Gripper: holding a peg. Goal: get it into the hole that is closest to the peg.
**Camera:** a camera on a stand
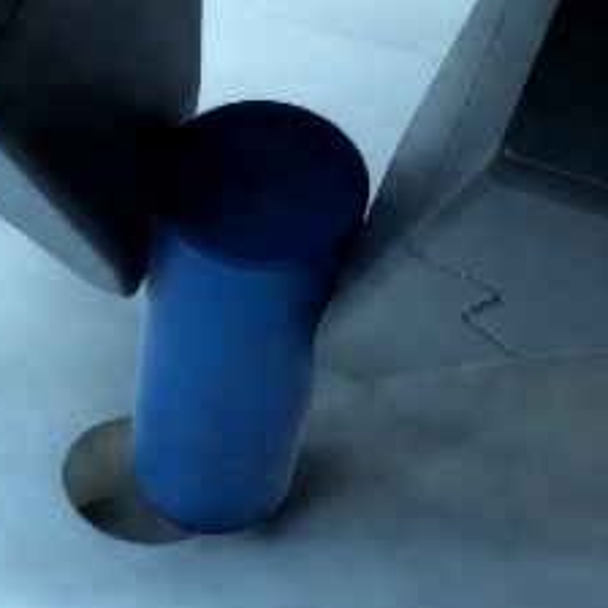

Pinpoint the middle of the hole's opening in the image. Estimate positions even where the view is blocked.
(145, 477)
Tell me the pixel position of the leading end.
(210, 464)
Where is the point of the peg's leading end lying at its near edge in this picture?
(197, 535)
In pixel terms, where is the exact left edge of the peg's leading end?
(130, 450)
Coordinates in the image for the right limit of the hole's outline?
(228, 493)
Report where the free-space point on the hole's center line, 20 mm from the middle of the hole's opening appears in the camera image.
(167, 346)
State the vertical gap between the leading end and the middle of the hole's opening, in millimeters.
4
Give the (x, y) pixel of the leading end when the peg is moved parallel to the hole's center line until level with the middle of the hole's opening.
(205, 485)
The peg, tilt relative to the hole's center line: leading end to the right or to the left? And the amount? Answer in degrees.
1.0° right
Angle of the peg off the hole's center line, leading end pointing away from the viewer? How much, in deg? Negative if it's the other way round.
12.8
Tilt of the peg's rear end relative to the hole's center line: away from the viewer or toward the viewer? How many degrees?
12.8° toward
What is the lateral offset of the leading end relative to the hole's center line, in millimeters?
6
